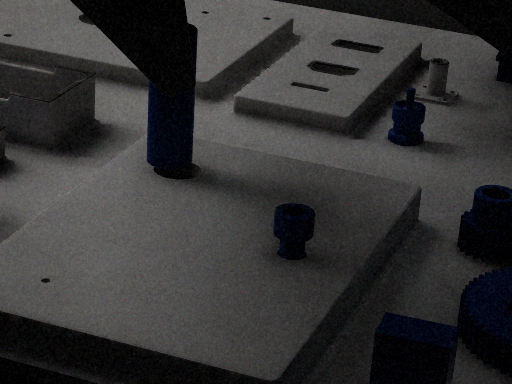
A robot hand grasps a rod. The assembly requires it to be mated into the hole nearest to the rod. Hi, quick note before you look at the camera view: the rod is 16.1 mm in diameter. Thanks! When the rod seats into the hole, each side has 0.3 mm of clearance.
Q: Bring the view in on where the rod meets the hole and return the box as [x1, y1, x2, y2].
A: [110, 80, 230, 200]
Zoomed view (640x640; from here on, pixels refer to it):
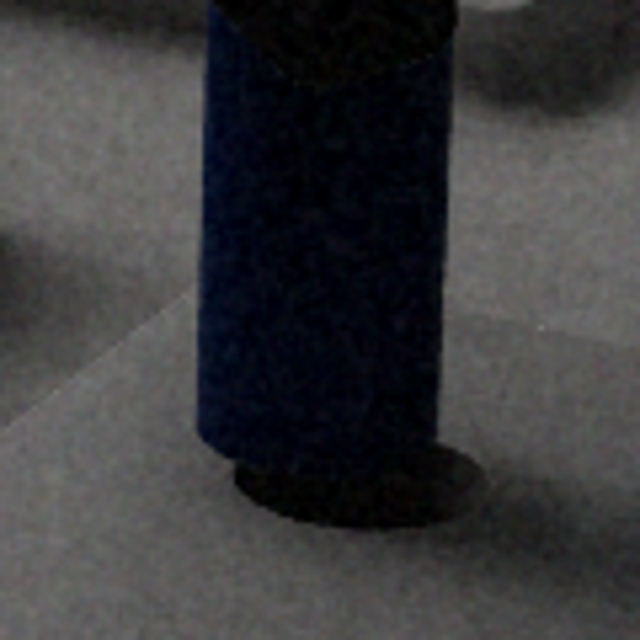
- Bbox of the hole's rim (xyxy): [235, 428, 490, 528]
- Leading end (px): (316, 433)
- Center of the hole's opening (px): (362, 477)
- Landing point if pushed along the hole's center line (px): (314, 471)
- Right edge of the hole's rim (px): (490, 484)

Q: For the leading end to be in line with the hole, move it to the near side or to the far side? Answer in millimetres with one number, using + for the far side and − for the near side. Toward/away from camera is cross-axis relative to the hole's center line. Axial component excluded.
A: -0.7

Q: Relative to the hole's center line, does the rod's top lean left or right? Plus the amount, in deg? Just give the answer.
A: Left, 1°
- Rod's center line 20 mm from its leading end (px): (326, 150)
